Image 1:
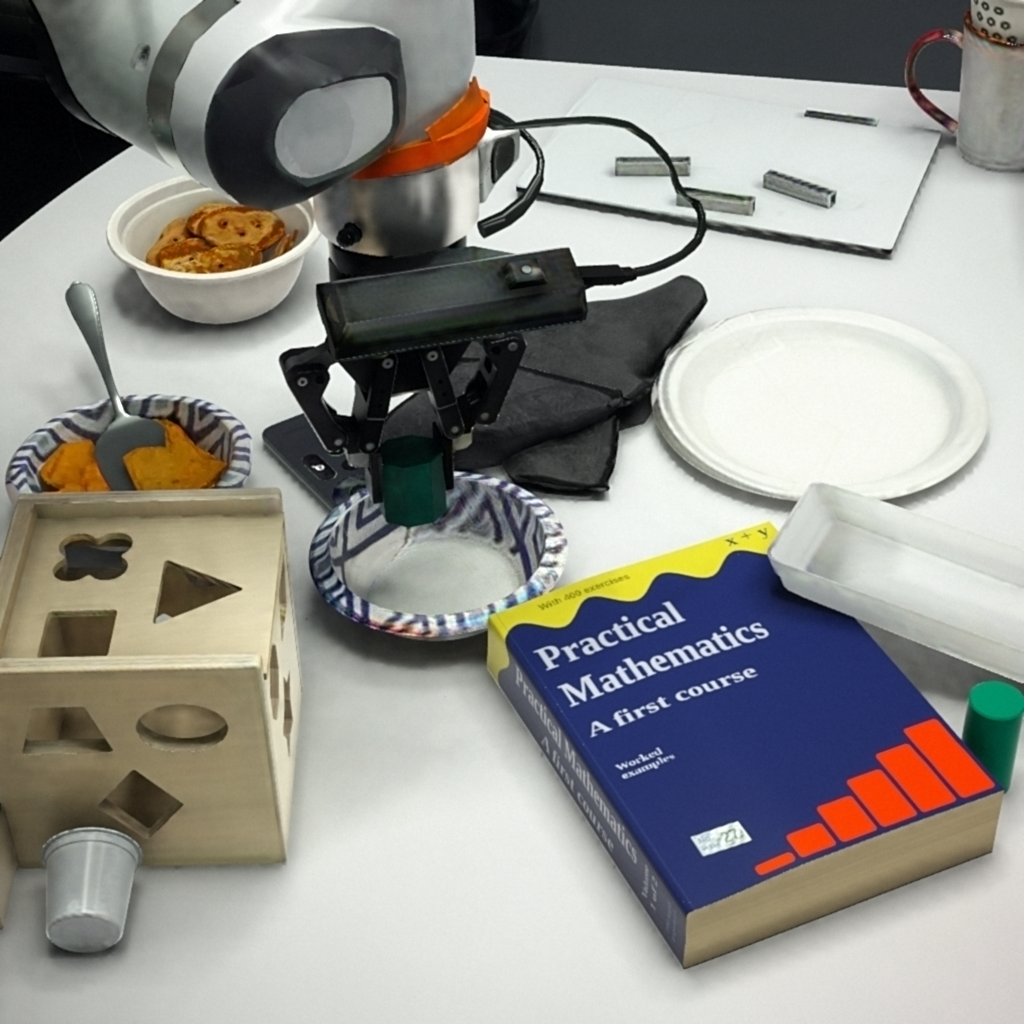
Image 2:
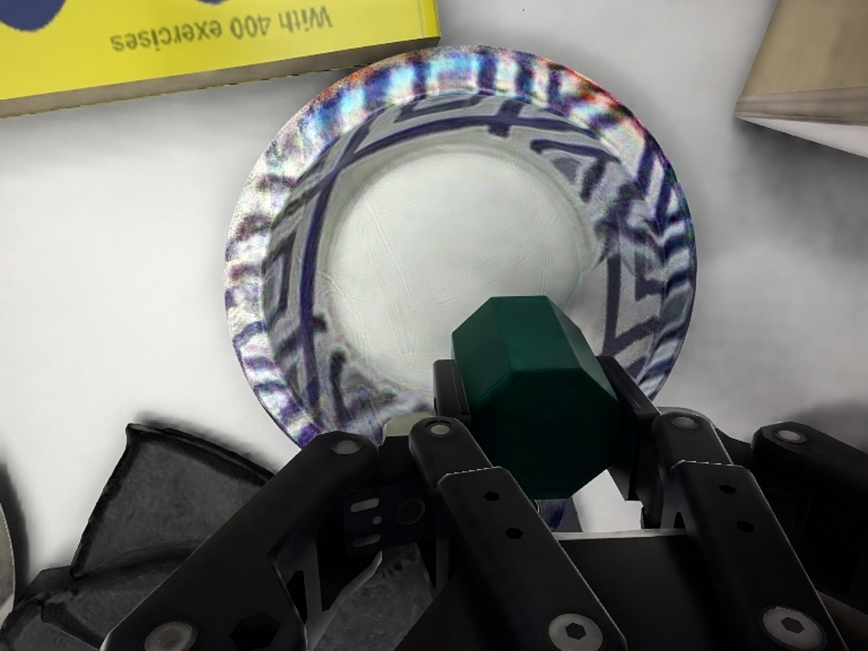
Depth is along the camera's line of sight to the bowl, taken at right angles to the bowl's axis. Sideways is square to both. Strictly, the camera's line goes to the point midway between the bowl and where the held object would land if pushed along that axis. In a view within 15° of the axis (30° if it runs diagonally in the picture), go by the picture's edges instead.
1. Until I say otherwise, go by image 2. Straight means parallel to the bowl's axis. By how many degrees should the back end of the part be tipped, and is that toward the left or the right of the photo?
4°, toward the right.
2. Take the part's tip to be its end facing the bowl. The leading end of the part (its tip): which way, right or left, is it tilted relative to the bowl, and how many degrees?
Right, 4°
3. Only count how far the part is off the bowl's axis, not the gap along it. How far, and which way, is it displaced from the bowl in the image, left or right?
7.4 mm right
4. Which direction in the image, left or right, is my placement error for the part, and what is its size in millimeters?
Right, 7.4 mm
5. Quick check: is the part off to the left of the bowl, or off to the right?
It's off to the right.
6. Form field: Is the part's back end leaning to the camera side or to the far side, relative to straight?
The back end leans 8° to the far side.
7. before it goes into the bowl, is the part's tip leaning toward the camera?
yes
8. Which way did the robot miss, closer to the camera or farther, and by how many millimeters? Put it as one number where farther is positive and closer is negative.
+11.9 mm
